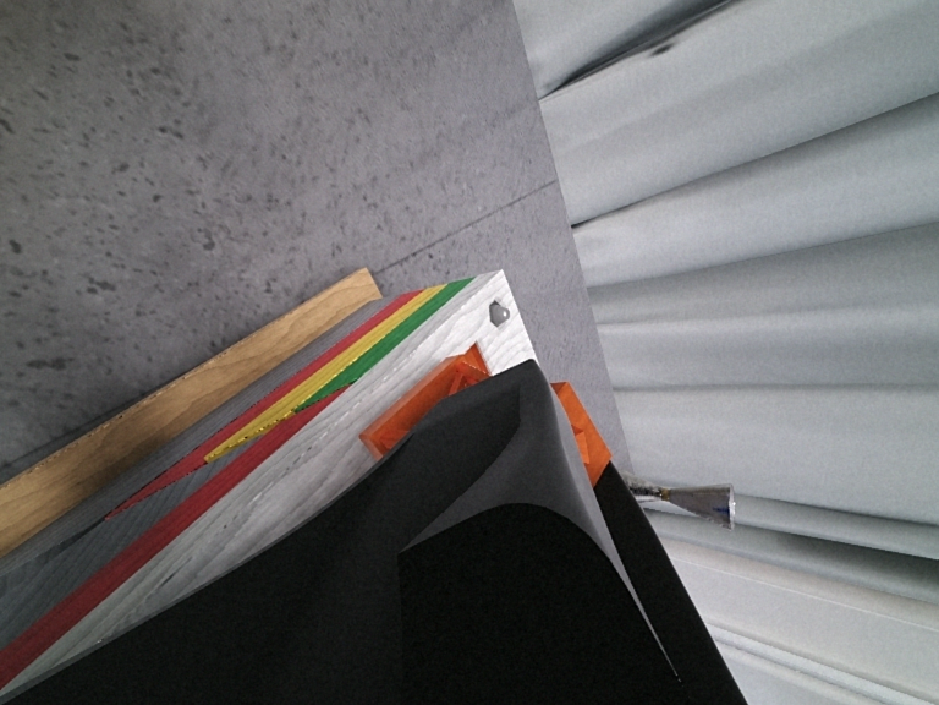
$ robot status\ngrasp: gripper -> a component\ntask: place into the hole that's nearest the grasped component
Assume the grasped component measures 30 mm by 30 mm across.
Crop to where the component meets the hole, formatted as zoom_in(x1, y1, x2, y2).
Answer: zoom_in(90, 190, 550, 650)
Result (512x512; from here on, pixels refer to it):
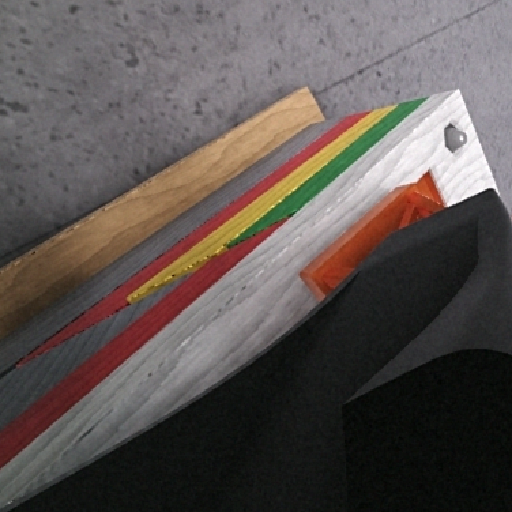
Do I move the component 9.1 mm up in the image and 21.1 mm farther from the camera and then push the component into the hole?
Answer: No. Tilt the component's tail end 16° farther from the camera, pivoting on its leading end. Then make that move, and slide it straight in.
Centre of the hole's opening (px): (426, 244)
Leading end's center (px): (388, 278)
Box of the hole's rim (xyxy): [366, 164, 471, 329]
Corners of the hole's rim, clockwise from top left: (432, 164), (471, 249), (419, 329), (366, 237)
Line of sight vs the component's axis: 31°
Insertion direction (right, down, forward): [-0.77, 0.05, 0.64]
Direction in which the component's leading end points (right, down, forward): [-0.57, 0.13, 0.81]
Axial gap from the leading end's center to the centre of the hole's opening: 7.4 mm
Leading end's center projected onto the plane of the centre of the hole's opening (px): (366, 274)
